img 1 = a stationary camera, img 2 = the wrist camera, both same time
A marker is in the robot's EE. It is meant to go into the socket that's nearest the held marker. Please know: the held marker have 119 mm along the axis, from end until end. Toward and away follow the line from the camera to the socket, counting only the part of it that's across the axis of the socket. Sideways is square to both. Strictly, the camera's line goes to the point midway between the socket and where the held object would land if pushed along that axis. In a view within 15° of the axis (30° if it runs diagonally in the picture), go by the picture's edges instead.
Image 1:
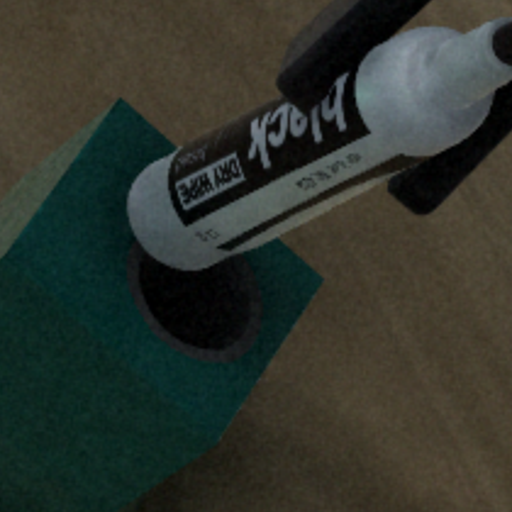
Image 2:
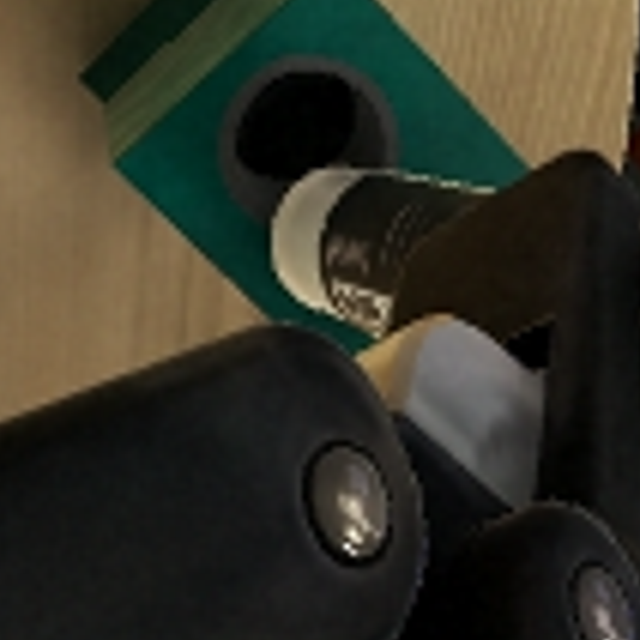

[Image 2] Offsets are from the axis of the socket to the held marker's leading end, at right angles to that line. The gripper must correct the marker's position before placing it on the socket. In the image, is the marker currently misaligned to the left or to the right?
To the right
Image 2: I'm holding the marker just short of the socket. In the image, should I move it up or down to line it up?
up
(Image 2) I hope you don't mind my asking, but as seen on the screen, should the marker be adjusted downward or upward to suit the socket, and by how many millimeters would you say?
Upward, 11.2 mm
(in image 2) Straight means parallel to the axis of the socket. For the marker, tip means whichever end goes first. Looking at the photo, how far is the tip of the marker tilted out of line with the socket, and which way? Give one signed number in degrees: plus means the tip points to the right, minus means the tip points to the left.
-10°
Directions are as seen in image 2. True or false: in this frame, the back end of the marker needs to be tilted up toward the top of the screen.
False
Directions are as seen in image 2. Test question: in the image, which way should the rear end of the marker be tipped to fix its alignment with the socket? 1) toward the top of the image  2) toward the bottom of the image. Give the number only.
2
